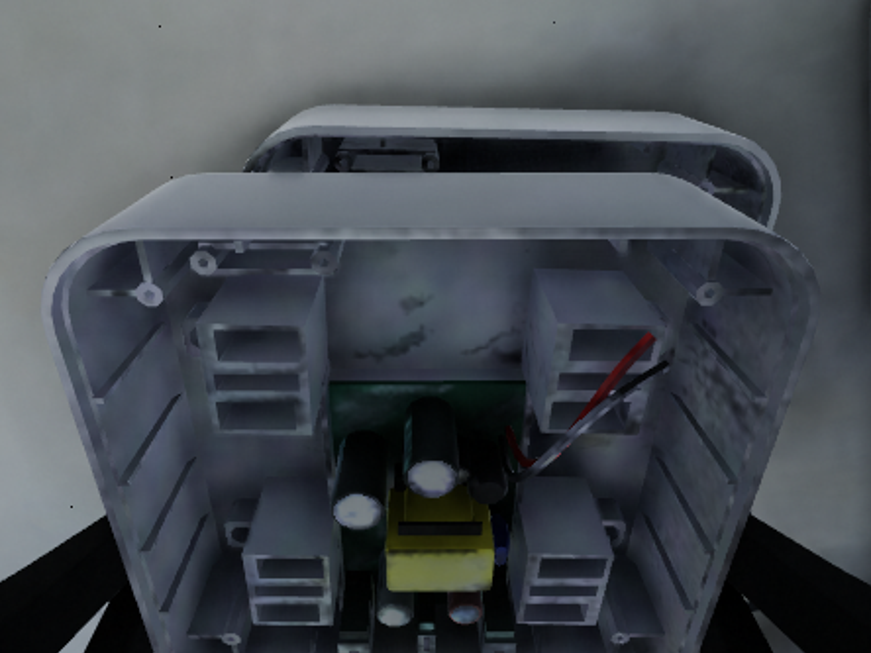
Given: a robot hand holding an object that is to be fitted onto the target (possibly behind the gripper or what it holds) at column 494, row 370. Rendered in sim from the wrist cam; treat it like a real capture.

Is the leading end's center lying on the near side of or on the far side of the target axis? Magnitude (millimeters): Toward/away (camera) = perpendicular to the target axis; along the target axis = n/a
2.2 mm to the far side
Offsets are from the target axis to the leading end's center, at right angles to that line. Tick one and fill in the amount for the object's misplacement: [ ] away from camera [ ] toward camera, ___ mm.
Away from camera, 2.2 mm
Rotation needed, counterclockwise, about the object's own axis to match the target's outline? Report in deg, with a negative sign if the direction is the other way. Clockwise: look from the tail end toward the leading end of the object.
-1
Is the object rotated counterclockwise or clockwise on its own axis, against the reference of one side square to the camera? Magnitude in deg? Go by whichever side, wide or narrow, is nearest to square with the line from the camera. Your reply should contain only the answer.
2 degrees clockwise
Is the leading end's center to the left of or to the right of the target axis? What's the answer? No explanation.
left
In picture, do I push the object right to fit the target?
Yes
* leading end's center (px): (425, 417)
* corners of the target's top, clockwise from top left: (225, 120), (807, 132), (675, 538), (276, 535)
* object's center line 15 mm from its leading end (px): (426, 479)
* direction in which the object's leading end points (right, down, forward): [0.00, -0.43, 0.90]
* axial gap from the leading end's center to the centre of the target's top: 9.0 mm
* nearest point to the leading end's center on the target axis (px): (501, 398)
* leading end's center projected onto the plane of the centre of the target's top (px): (424, 387)
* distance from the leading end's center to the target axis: 14.5 mm
